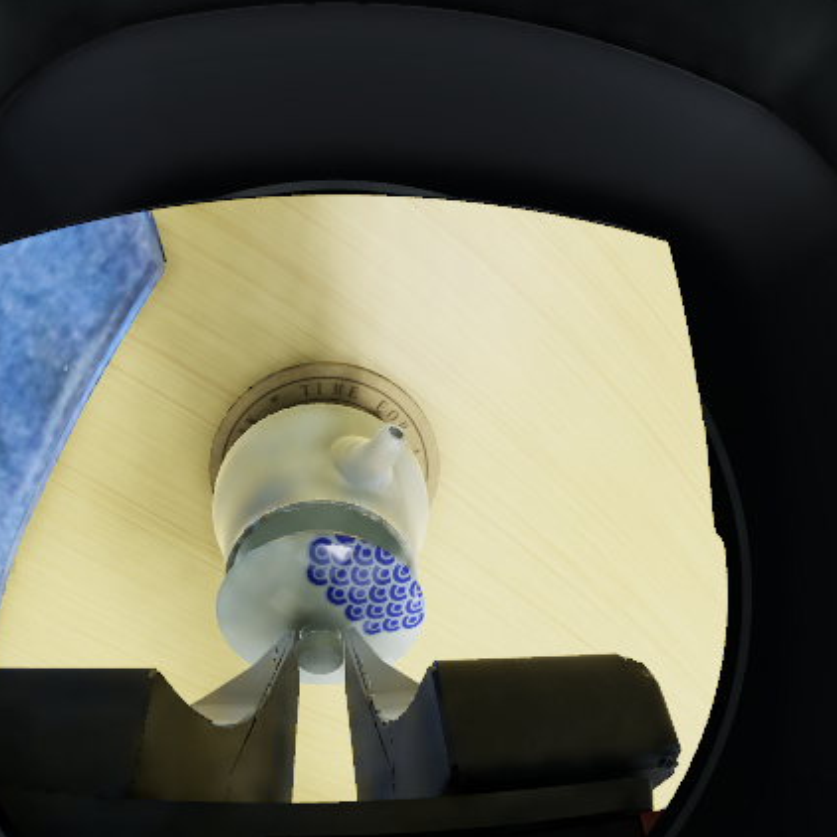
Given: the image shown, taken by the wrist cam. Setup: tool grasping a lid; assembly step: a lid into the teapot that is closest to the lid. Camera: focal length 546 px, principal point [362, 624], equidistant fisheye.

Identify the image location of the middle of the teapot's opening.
[320, 586]
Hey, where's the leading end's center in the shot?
[320, 594]
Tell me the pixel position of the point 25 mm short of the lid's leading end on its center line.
[320, 653]
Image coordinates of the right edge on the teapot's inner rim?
[411, 585]
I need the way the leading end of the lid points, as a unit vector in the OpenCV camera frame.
[-0.05, -0.72, 0.69]
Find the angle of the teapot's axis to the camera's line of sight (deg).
37°
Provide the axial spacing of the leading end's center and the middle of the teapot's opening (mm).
3.8 mm
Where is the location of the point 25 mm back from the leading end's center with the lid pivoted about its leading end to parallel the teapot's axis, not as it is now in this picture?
[321, 648]
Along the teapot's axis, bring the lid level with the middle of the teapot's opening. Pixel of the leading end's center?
[320, 586]
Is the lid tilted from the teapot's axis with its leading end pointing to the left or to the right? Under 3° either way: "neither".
neither
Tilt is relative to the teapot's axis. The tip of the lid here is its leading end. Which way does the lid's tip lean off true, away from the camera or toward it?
Toward
